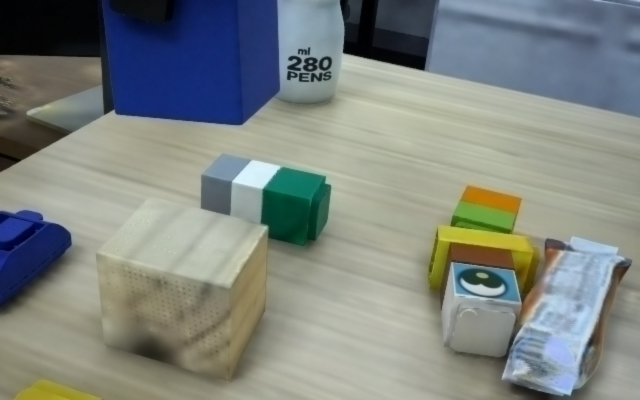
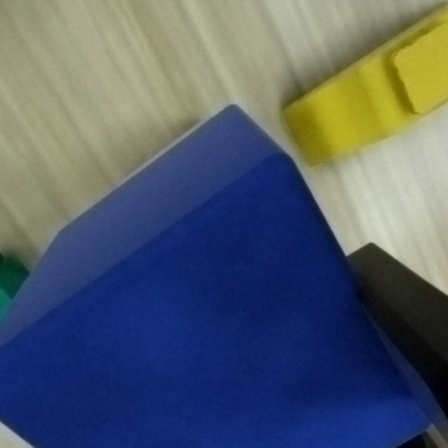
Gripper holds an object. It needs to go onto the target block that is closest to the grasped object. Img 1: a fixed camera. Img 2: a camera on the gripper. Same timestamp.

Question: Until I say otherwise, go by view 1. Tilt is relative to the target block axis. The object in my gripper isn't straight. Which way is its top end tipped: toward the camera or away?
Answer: Away from the camera.
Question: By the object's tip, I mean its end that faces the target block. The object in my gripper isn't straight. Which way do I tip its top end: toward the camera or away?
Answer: Toward the camera.
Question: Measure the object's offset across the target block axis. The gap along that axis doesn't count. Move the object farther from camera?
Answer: Yes
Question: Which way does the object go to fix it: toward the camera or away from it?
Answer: Away from the camera, 4 mm.
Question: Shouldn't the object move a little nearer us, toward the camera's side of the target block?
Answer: No
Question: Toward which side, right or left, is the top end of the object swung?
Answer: left
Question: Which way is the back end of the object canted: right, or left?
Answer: It's canted left.
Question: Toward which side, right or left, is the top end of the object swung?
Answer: left
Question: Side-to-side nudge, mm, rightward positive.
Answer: -6 mm
